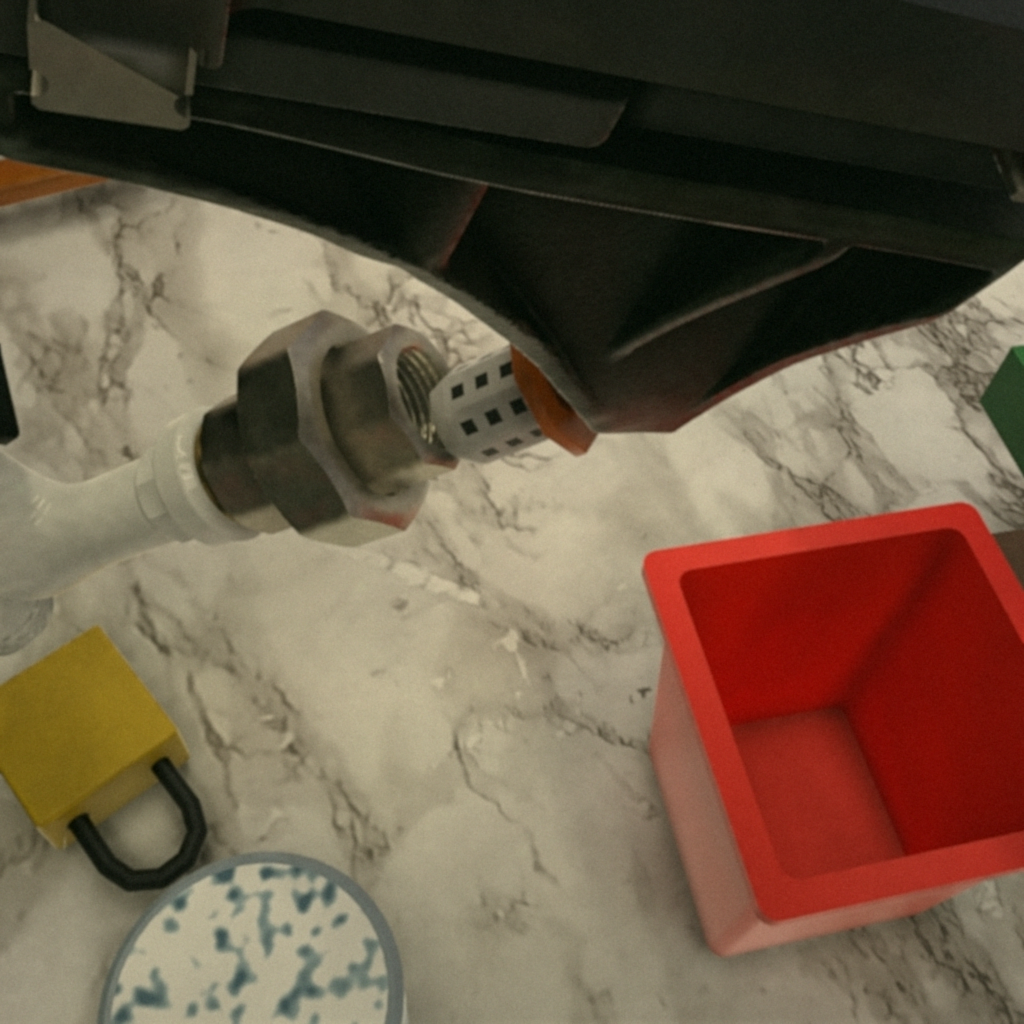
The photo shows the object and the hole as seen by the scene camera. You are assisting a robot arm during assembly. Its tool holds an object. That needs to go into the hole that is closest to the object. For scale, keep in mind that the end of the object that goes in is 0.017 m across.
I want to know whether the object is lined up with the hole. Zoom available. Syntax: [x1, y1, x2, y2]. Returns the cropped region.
[390, 290, 680, 580]
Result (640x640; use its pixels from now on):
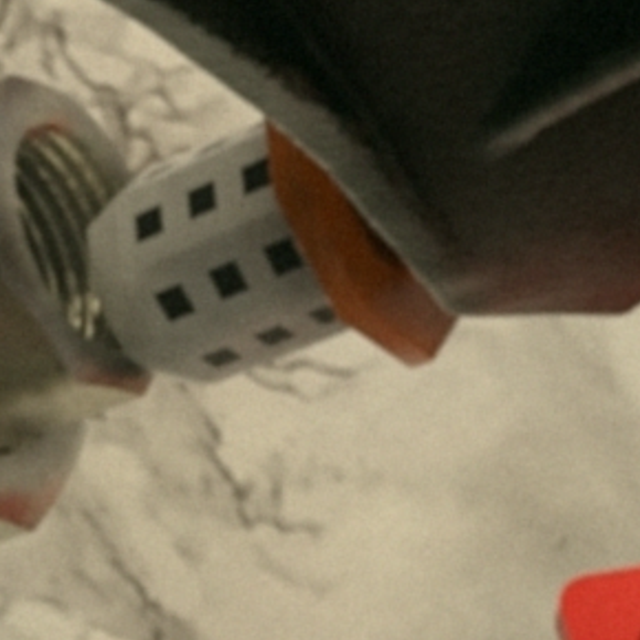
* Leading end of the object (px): [139, 294]
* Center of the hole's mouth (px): [88, 233]
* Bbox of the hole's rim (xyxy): [18, 119, 151, 347]
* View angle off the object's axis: 62 deg
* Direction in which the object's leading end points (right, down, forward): [-0.83, 0.31, 0.46]

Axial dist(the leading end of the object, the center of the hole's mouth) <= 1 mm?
Yes
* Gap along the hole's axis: 0.4 mm
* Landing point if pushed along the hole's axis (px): [135, 296]
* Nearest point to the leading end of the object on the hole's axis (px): [92, 231]

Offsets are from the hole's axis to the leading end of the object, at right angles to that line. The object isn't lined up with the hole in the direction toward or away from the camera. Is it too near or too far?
Too far

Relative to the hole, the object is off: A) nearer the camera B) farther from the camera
B

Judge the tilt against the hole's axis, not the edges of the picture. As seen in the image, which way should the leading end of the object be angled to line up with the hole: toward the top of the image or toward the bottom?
top

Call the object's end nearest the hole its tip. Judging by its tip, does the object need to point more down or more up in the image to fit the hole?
up

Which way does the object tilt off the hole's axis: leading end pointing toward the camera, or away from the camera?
Away

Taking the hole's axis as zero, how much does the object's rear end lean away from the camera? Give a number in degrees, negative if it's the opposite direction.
-2
